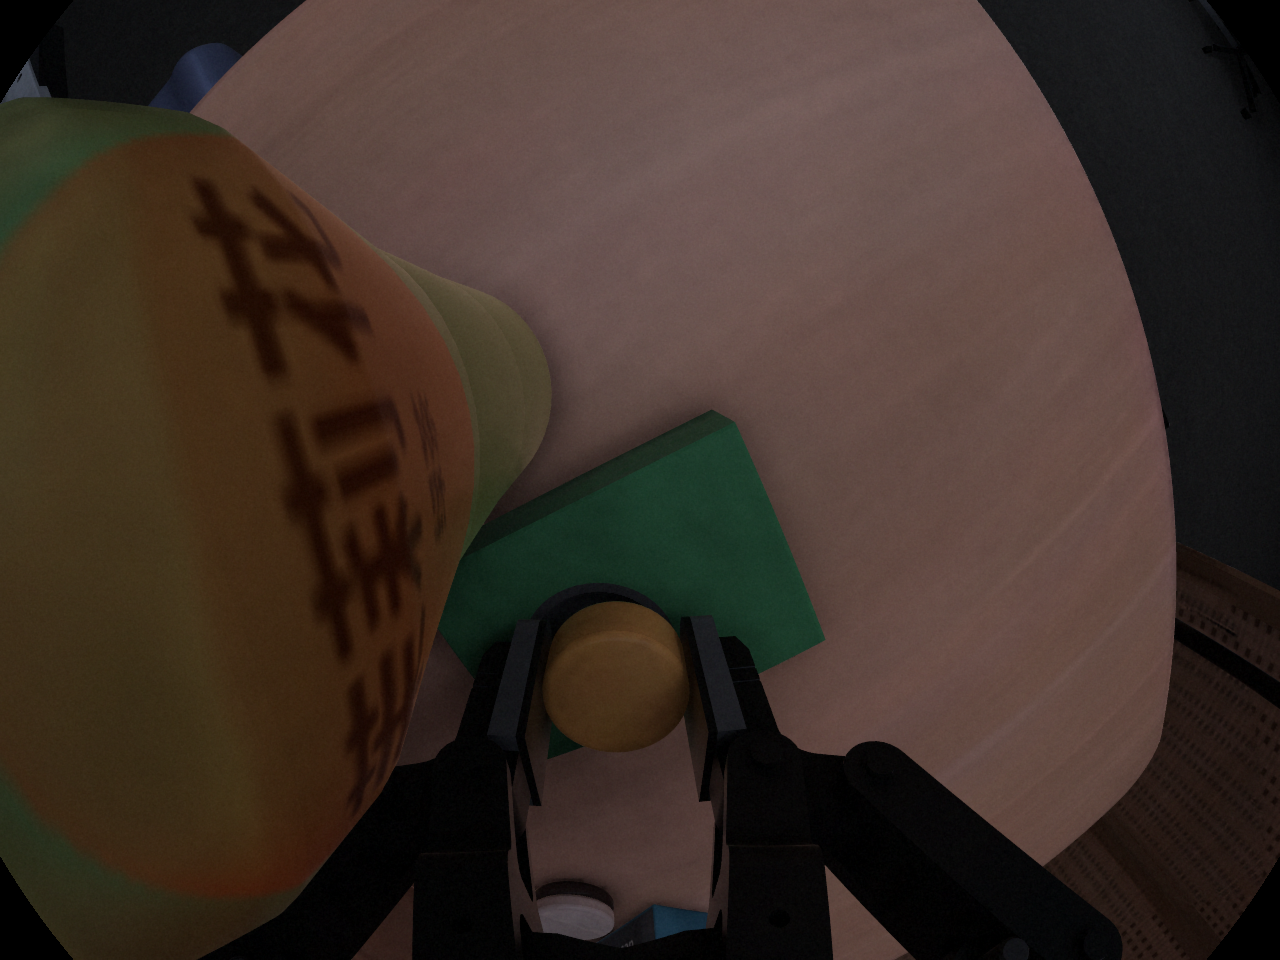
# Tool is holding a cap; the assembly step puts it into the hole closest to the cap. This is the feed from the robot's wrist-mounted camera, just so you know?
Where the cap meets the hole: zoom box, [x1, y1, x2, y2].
[410, 430, 740, 760]
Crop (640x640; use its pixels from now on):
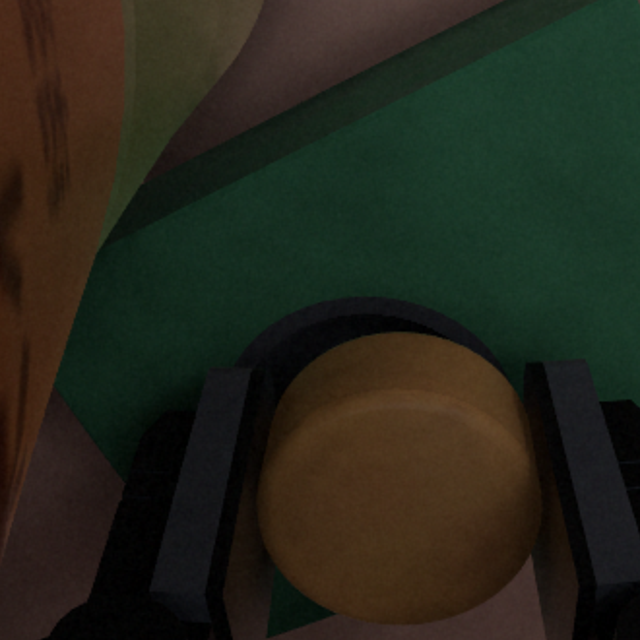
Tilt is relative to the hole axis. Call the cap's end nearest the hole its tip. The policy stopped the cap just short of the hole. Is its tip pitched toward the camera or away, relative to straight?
Its tip is pitched away from the camera.
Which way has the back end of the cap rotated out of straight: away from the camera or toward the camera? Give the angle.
Toward the camera, 5°
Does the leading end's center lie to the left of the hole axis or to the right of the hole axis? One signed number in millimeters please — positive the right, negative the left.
4
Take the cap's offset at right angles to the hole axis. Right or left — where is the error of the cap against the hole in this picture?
Right
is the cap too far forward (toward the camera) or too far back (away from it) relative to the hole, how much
too far forward, 8 mm
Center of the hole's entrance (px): [368, 429]
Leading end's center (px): [400, 446]
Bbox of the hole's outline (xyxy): [239, 314, 498, 530]
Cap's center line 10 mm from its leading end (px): [400, 489]
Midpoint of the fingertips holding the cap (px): [399, 459]
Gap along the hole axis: 16 mm
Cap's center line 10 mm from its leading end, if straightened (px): [401, 495]
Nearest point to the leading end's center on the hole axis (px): [366, 500]
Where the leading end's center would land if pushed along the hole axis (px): [399, 379]
